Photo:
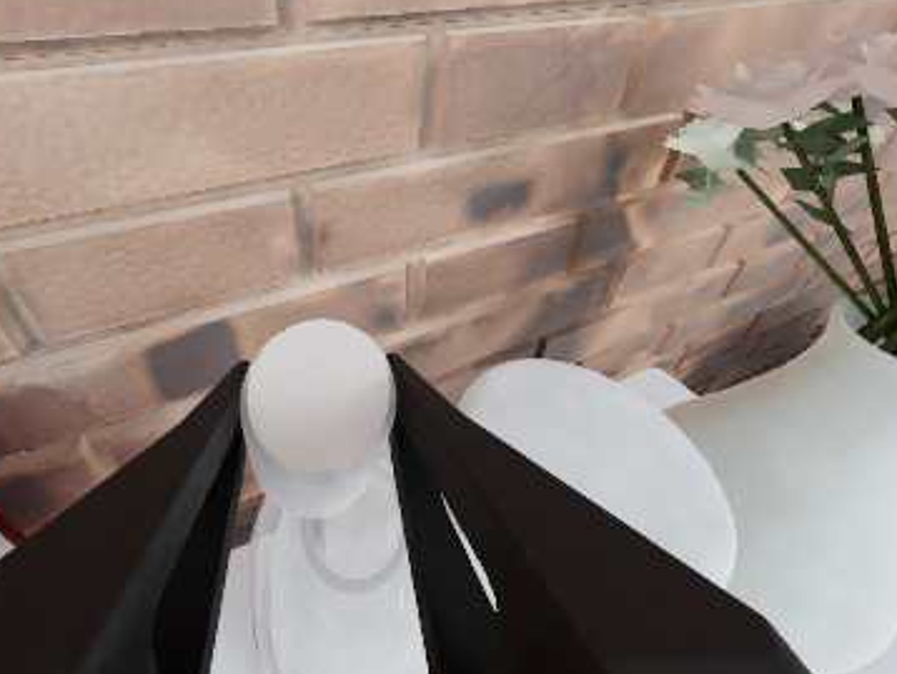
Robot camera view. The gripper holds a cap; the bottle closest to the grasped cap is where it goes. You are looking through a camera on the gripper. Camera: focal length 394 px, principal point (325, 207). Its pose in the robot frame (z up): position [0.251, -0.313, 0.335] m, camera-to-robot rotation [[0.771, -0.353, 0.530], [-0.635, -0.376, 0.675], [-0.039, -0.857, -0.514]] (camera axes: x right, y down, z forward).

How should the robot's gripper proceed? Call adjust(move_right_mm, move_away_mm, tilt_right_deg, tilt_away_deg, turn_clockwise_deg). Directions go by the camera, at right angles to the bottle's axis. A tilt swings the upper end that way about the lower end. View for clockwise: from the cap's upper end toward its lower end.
adjust(10.1, -0.3, -4, 11, 0)

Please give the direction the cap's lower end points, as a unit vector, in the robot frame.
[0.07, 0.20, -0.98]

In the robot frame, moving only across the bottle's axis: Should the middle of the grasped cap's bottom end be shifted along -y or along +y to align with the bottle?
-y

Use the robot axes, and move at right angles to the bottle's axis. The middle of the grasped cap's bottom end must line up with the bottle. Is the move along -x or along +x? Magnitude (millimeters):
+x, 7.8 mm

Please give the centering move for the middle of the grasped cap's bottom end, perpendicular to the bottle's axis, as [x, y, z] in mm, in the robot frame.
[7.8, -6.5, 0.0]
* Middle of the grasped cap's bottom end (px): (316, 432)
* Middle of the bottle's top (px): (353, 475)
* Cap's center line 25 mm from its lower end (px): (318, 394)
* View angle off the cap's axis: 18°
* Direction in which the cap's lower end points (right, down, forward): [-0.03, 0.74, 0.67]
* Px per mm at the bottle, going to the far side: 3.6
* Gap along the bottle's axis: 23.6 mm
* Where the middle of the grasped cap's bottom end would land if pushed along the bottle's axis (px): (320, 476)
